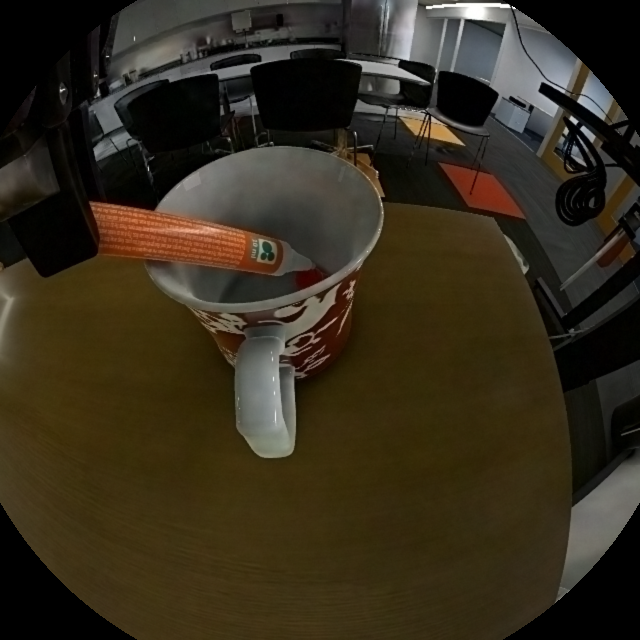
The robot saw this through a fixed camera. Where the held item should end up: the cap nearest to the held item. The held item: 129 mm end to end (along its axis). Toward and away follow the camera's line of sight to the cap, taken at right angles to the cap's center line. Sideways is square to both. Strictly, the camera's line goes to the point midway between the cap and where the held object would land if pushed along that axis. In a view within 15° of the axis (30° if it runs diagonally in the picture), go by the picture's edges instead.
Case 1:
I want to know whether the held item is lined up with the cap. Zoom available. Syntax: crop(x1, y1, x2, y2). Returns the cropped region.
crop(260, 230, 360, 330)
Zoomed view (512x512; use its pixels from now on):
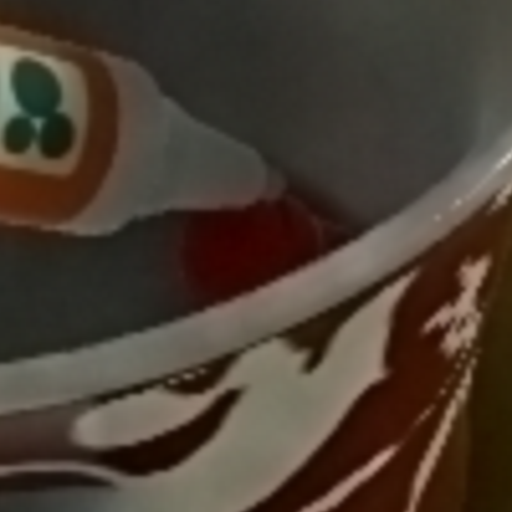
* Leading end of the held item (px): (275, 185)
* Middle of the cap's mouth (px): (235, 244)
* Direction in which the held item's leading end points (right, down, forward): [0.62, -0.01, 0.78]
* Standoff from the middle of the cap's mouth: 3.2 mm
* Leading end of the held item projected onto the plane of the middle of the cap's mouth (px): (292, 192)
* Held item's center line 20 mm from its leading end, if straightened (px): (155, 138)
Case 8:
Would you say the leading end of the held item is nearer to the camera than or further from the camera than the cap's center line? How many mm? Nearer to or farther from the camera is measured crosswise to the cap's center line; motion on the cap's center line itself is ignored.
4.9 mm nearer
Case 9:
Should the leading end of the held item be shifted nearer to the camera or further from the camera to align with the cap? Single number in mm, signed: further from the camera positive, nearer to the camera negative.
4.9
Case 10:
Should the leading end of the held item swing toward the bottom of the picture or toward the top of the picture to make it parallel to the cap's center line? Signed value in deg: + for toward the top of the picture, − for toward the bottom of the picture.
-5
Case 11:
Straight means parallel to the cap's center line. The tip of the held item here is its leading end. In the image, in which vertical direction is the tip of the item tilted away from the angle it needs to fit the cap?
Up
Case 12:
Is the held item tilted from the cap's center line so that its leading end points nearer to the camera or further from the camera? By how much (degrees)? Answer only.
4° nearer
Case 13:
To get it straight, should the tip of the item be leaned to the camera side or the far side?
Lean it 4° to the far side.
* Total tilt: 6°
